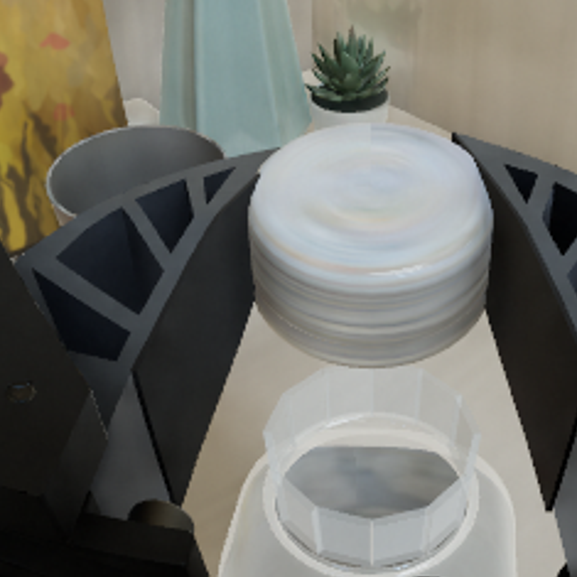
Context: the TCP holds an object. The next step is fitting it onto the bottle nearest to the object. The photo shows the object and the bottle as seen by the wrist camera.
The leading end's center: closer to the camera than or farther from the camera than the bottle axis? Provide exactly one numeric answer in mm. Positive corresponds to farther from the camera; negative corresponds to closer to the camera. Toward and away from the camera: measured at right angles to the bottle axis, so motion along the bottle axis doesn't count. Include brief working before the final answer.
Leading end at [371, 277], bottle at [371, 436]
Gap along the axis ≈ 17.1 mm
Pushed straight on, it lands at [371, 341]
Its miss has a component of 94.7 px farther from the camera
Scale that way ≈ 4.23 px/mm
Offset = 94.7 / 4.23 = 22.4 mm
Answer: 22.4
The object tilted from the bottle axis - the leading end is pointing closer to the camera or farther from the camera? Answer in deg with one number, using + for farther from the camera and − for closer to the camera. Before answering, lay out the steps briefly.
If it were straight, the object would be seen about 48° from end-on
It's seen about 43° from end-on
Its rear end leans 48 - 43 = 5° closer to the camera, so its leading end points farther from the camera
Answer: 5
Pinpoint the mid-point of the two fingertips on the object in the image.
[371, 169]
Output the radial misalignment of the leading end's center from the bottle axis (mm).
22.4 mm
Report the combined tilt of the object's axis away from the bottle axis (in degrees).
5°
